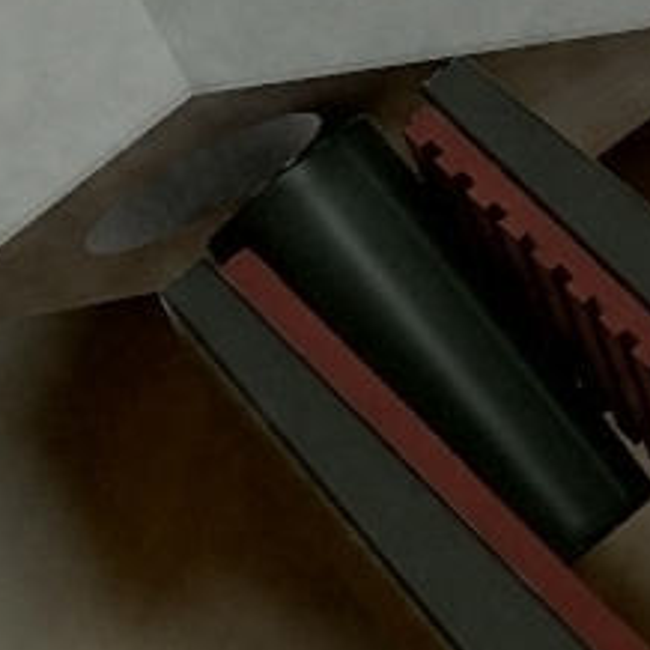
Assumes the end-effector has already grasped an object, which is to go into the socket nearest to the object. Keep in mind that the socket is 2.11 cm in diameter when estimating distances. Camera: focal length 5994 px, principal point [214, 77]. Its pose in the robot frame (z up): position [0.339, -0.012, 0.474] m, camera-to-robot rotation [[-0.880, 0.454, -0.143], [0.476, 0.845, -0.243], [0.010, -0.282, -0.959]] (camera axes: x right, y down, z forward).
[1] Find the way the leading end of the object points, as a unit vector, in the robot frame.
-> [0.18, -0.98, 0.11]
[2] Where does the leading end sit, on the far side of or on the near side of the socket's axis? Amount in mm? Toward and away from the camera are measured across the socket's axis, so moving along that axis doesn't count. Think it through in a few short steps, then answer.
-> Leading end at [285, 179], socket at [203, 184]
Gap along the axis ≈ 2.4 mm
Pushed straight in, it lands at [270, 154]
Its miss has a component of 6.8 px to the far side
Scale that way ≈ 2.9 px/mm
Offset = 6.8 / 2.9 = 2.3 mm
Final answer: far side, 2.3 mm
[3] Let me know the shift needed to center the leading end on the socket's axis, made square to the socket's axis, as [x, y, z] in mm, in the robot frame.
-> [6.1, 0.0, 1.5]
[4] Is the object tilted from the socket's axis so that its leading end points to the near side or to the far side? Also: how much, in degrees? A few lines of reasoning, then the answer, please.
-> If it were straight, the object would be seen about 77° from end-on
It's seen about 85° from end-on
Its back end leans 85 - 77 = 8° to the far side, so its leading end points to the near side
Final answer: near side, 8°
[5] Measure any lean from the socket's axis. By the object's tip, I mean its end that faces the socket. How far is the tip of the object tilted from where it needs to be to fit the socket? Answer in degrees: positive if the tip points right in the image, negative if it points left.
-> -10°
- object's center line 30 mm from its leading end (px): [524, 475]
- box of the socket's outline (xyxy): [85, 113, 320, 254]
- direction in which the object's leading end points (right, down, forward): [-0.63, -0.77, 0.11]
